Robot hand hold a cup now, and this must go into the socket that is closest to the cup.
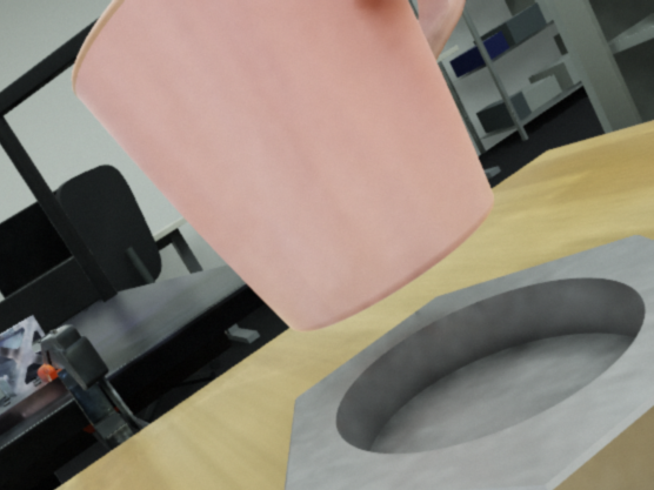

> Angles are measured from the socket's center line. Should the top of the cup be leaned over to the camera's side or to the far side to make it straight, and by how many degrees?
To the camera's side, 3 degrees.

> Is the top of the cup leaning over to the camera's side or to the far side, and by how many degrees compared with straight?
To the far side, 3 degrees.

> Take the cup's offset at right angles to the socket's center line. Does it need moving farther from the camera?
No.

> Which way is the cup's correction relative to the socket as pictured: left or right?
Right

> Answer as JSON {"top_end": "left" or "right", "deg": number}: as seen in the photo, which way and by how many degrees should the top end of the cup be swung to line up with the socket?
{"top_end": "right", "deg": 5}
